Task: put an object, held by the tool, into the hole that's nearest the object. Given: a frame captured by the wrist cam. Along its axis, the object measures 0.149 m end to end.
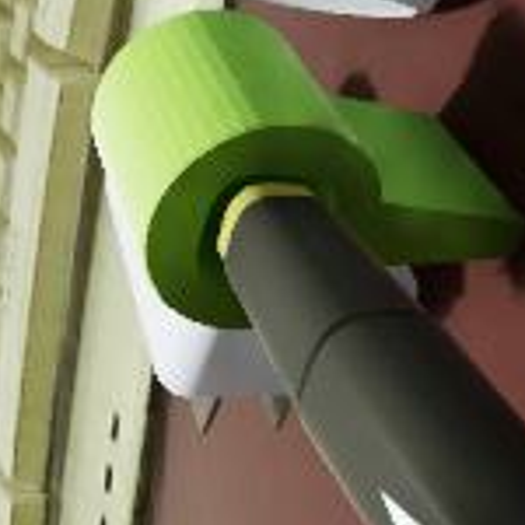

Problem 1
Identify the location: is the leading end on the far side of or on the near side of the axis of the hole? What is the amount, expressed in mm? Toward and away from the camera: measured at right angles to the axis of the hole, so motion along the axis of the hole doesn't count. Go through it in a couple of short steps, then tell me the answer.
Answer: Leading end at [264, 222], hole at [266, 233]
Gap along the axis ≈ 1.2 mm
Pushed straight in, it lands at [261, 216]
Its miss has a component of 17.6 px to the near side
Scale that way ≈ 6.69 px/mm
Offset = 17.6 / 6.69 = 2.6 mm
Final answer: Near side, 2.6 mm
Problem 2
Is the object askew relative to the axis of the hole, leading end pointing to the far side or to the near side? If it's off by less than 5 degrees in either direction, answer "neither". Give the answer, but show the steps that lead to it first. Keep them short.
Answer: Leading end at [264, 222]
30 mm back along its center line: [392, 402]
If it were straight, that would be at [372, 408]
The difference has a component of 4.7 px to the far side
At about 6.6 px/mm, that's 4.7 / 6.6 = 0.7 mm
Its back end leans asin(0.7 / 30) = 1° that way, so its leading end points to the near side
Final answer: neither
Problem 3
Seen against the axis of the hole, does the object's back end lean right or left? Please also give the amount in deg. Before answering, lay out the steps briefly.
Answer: Leading end at [264, 222]
30 mm back along its center line: [392, 402]
If it were straight, that would be at [372, 408]
The difference has a component of 19.9 px right
At about 10.71 px/mm, that's 19.9 / 10.71 = 1.9 mm
Its back end leans asin(1.9 / 30) = 4° that way, so its leading end points left
Final answer: Right, 4 degrees
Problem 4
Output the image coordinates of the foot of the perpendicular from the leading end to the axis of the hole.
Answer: [270, 239]
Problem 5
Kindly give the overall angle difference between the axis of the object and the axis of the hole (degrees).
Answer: 4 degrees
